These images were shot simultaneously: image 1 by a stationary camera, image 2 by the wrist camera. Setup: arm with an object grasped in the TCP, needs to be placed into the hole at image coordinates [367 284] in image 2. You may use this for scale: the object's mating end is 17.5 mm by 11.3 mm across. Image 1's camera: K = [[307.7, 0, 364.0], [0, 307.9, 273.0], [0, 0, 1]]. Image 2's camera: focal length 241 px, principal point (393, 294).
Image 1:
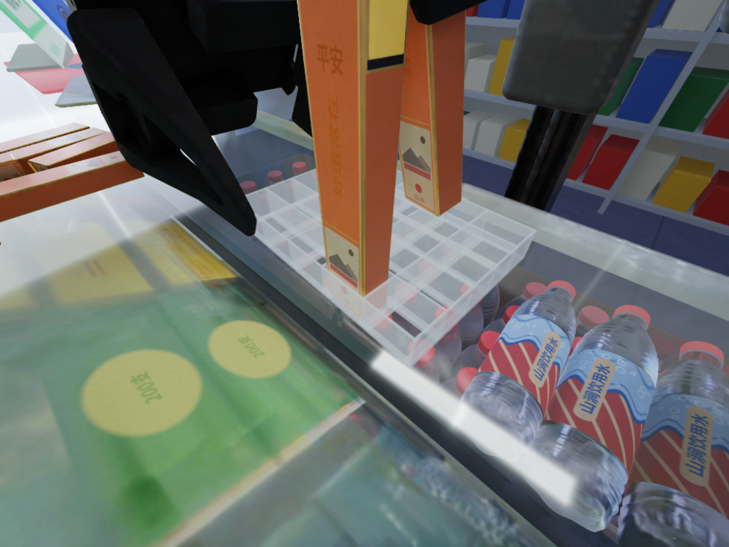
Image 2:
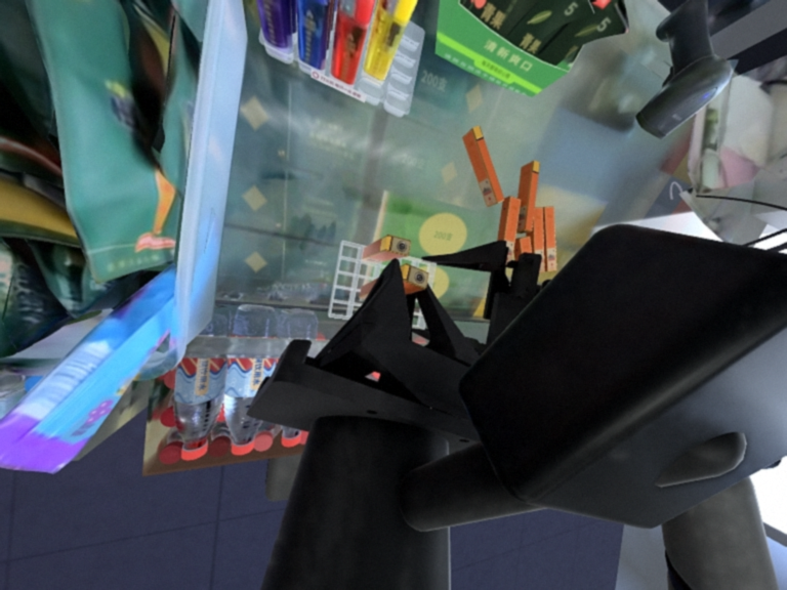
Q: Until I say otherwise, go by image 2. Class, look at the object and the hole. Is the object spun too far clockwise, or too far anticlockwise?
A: clockwise
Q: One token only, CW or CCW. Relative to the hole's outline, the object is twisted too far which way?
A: CW
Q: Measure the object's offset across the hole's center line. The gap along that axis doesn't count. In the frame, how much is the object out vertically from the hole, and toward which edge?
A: 9.1 mm, toward the bottom edge
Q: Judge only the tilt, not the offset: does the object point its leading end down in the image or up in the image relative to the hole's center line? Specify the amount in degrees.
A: 11 degrees down
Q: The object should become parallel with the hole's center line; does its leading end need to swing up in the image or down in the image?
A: up
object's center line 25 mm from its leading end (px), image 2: (379, 290)
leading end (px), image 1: (432, 200)
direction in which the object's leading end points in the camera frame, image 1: [0.21, 0.64, 0.74]
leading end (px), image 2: (368, 294)
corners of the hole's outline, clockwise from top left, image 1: (383, 231), (406, 217), (446, 238), (423, 254)
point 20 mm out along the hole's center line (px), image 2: (372, 285)
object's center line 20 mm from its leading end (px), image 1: (429, 146)
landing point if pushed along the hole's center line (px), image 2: (366, 294)
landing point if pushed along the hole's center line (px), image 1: (428, 223)
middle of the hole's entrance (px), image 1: (414, 234)
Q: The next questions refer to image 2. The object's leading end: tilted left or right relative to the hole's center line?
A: left
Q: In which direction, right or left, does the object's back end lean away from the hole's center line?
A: right
